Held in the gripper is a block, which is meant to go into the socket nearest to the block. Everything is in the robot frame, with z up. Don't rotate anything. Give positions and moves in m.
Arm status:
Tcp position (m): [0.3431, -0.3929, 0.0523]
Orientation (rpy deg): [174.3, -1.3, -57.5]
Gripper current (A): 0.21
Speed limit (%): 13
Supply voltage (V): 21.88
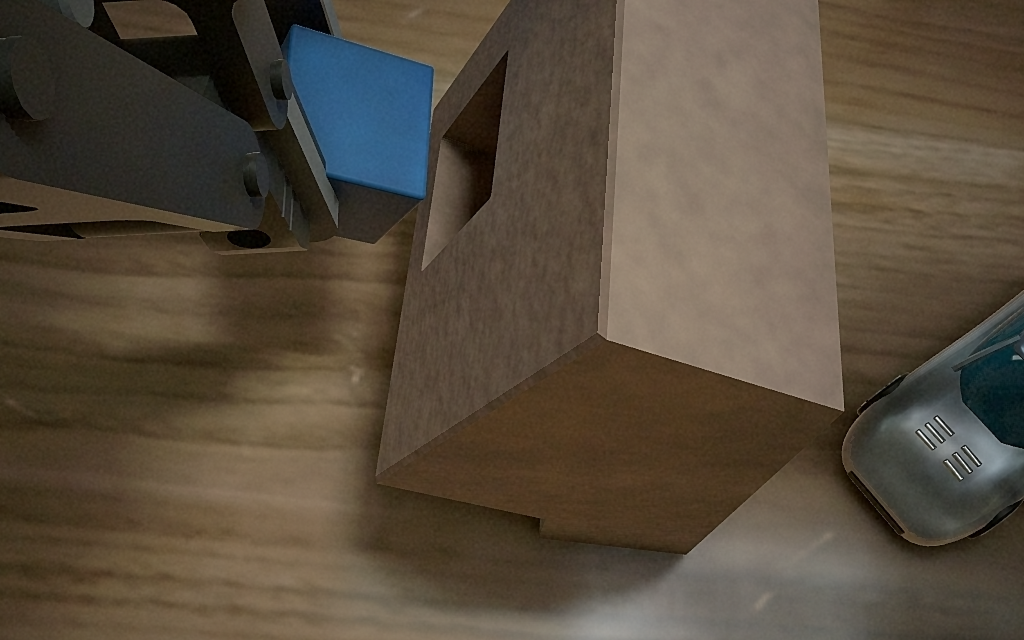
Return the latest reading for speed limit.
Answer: 13%

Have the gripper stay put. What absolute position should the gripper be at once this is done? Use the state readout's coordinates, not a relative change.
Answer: [0.3431, -0.3929, 0.0523]
